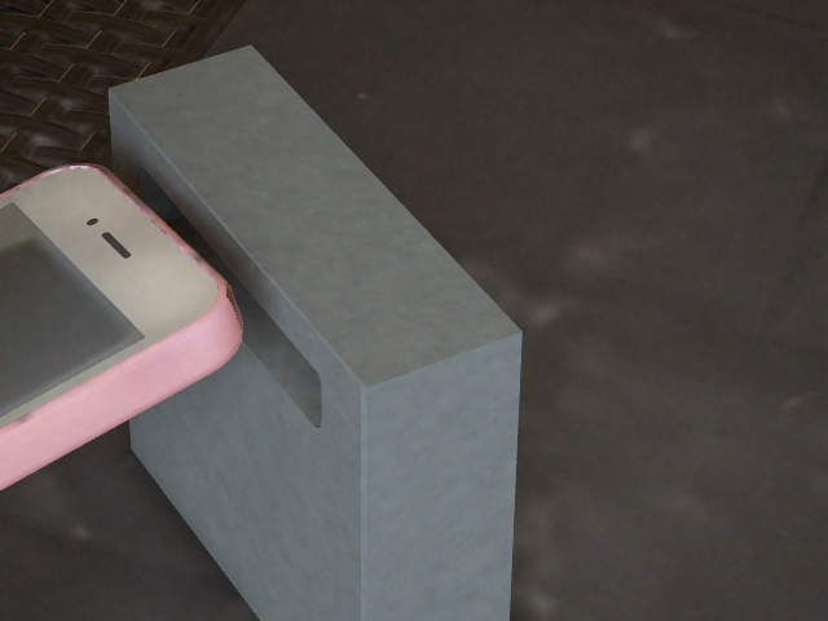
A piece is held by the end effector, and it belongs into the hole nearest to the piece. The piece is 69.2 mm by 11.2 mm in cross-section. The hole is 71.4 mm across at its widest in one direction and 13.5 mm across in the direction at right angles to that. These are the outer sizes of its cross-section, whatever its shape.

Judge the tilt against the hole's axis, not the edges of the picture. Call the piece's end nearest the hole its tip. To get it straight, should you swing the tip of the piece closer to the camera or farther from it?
farther
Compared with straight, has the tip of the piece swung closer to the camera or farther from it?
closer
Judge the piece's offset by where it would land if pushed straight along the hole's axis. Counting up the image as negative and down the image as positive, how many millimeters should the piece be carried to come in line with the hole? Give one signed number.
+12.0 mm
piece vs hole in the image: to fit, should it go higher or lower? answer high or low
low
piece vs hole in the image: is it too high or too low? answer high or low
high
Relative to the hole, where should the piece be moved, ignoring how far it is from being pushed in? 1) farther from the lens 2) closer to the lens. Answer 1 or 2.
1
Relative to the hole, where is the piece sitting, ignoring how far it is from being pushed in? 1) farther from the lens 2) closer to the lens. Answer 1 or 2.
2
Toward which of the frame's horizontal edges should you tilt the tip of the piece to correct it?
Toward the bottom edge
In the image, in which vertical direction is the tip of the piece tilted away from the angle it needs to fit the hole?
Up
